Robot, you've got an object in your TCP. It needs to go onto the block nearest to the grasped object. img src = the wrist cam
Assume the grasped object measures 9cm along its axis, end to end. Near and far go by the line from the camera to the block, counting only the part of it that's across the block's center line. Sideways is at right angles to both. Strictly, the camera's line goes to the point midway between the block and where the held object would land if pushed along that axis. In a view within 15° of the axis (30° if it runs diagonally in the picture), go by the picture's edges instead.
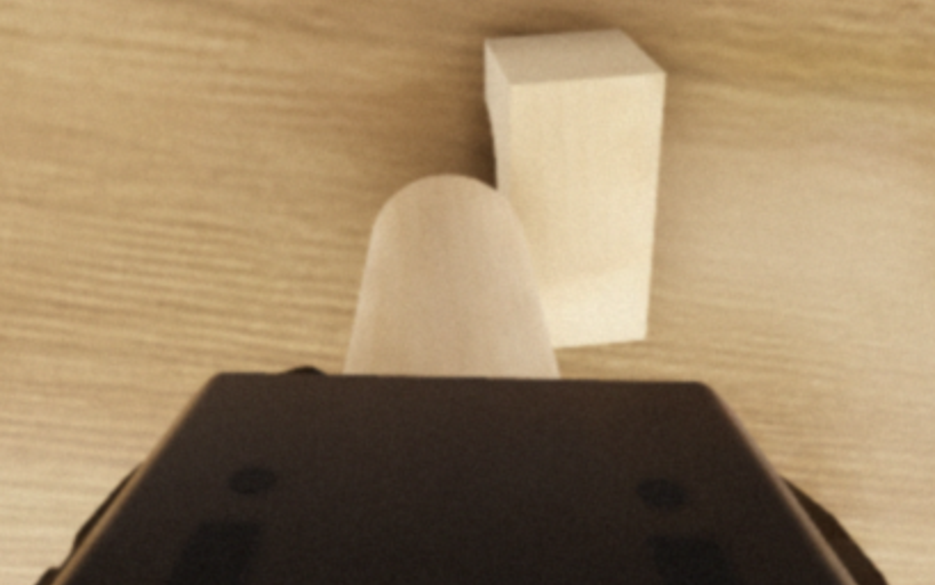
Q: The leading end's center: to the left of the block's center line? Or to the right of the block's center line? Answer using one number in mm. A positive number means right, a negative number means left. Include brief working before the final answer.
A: Leading end at (447, 246), block at (583, 222)
Gap along the axis ≈ 5.5 mm
Pushed straight on, it lands at (443, 232)
Its miss has a component of 133.6 px left
Scale that way ≈ 5.01 px/mm
Offset = 133.6 / 5.01 = 26.7 mm
=> -26.7
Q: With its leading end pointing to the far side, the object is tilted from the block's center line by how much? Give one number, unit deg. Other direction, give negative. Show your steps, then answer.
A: Leading end at (447, 246)
30 mm back along its center line: (449, 315)
If it were straight, that would be at (470, 339)
The difference has a component of 27.8 px to the near side
At about 5.05 px/mm, that's 27.8 / 5.05 = 5.5 mm
Its back end leans asin(5.5 / 30) = 11° that way, so its leading end points to the far side
=> 11
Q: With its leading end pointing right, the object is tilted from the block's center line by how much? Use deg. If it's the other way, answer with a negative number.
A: 3
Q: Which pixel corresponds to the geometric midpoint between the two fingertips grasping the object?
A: (456, 476)
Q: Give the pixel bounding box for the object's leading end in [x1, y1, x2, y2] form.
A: [371, 173, 524, 316]
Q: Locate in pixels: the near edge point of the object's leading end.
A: (419, 178)
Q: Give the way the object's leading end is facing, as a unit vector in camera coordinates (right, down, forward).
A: [0.05, -0.28, 0.96]
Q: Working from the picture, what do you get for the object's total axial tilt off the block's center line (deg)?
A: 11
